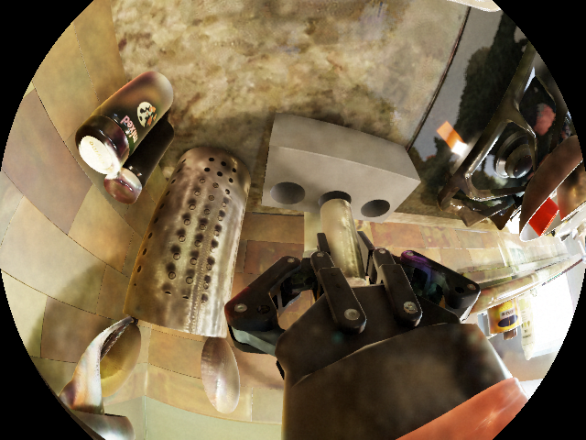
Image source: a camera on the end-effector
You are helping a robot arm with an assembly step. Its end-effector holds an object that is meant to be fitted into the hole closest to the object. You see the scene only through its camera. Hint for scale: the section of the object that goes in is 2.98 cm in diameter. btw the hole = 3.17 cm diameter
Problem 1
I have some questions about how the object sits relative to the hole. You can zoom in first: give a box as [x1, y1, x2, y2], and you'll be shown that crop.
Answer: [270, 170, 400, 300]
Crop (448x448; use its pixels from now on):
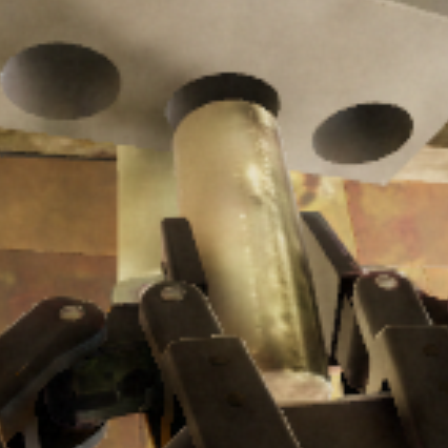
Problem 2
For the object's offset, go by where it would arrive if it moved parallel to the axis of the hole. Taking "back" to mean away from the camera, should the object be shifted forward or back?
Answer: forward
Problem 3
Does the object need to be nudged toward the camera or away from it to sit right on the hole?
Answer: Toward it
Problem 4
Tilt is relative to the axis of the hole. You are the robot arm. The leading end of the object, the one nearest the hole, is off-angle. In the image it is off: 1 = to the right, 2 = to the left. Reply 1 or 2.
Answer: 2
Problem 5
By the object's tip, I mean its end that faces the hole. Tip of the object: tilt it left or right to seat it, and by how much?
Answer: Right by 3°
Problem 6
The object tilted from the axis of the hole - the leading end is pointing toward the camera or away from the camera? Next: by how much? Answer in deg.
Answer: Away, 10°
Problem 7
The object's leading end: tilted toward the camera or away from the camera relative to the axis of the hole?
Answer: Away
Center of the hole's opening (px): x=223, y=110
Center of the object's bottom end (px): x=226, y=139
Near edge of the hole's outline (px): x=219, y=72
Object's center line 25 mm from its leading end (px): x=237, y=208
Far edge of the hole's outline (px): x=227, y=143
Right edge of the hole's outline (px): x=280, y=104
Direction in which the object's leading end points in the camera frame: [0.03, -0.72, 0.69]
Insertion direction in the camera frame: [0.03, -0.84, 0.54]
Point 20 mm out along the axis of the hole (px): x=230, y=171
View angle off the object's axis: 45°
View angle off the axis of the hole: 52°
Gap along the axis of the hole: 7 mm
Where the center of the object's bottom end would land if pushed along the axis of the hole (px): x=224, y=119
